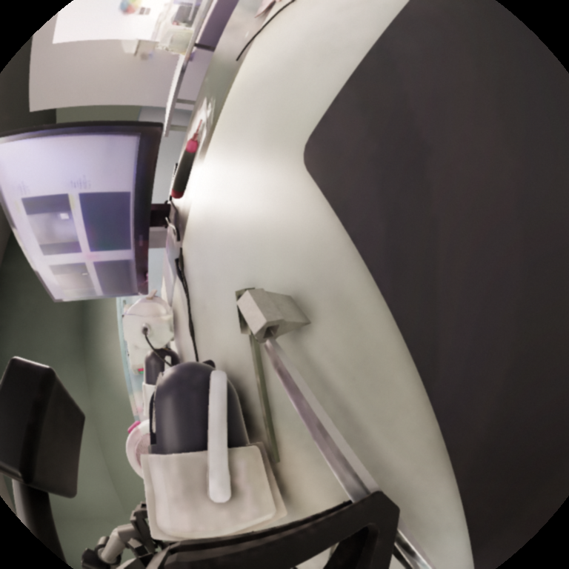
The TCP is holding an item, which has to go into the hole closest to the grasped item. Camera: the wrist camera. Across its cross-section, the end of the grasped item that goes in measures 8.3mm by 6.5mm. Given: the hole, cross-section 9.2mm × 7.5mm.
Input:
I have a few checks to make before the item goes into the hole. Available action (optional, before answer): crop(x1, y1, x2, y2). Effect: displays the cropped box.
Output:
crop(230, 310, 330, 410)
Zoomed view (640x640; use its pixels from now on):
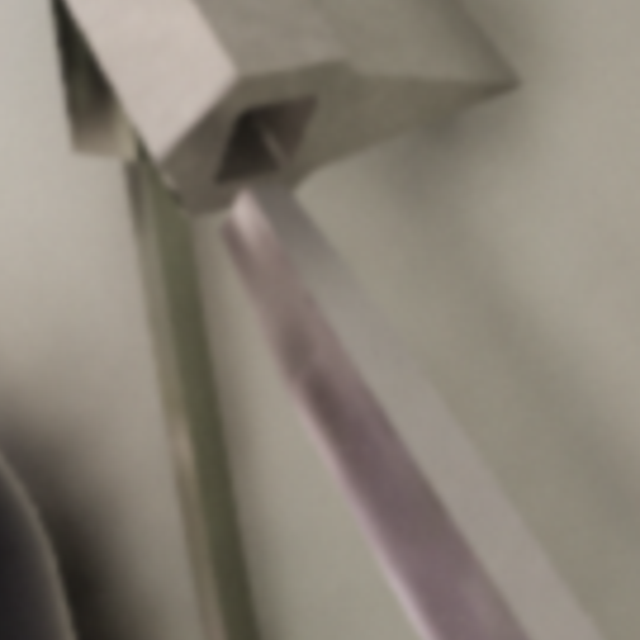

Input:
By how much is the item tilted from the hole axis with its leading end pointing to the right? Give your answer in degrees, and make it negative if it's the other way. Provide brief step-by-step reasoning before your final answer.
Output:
Leading end at (253, 209)
30 mm back along its center line: (426, 502)
If it were straight, that would be at (434, 500)
The difference has a component of 8.3 px to the left
At about 13.34 px/mm, that's 8.3 / 13.34 = 0.6 mm
Its back end leans asin(0.6 / 30) = 1° that way, so its leading end points to the right
Answer: 1

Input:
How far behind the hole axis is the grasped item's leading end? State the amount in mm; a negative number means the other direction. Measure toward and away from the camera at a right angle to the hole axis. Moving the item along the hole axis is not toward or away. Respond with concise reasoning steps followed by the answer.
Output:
Leading end at (253, 209), hole at (265, 140)
Gap along the axis ≈ 0.9 mm
Pushed straight in, it lands at (248, 200)
Its miss has a component of 42.3 px away from the viewer
Scale that way ≈ 6.19 px/mm
Offset = 42.3 / 6.19 = 6.8 mm
Answer: 6.8
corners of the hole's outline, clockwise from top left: (240, 109), (320, 94), (289, 169), (212, 185)
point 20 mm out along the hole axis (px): (388, 332)
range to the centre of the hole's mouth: 12.7 cm
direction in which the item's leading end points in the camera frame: [-0.46, -0.61, 0.64]
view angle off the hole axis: 58 deg
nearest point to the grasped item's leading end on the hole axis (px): (271, 149)
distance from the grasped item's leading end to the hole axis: 7.9 mm
